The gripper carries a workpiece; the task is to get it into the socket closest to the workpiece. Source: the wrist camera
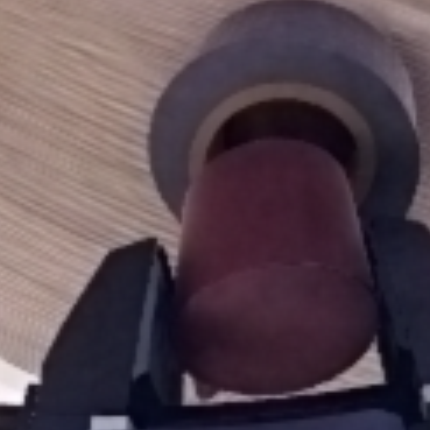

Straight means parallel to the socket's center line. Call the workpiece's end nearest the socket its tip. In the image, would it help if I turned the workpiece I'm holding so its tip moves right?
Yes
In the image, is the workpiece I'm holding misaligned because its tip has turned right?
No
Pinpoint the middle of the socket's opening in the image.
(279, 169)
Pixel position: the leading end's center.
(265, 208)
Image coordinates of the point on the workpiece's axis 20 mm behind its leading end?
(269, 266)
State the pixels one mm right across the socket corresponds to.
4.0
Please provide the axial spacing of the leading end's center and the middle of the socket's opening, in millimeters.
15
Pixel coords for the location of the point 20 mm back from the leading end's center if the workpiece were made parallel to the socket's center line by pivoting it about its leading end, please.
(249, 262)
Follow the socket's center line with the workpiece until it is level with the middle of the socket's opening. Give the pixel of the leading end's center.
(275, 174)
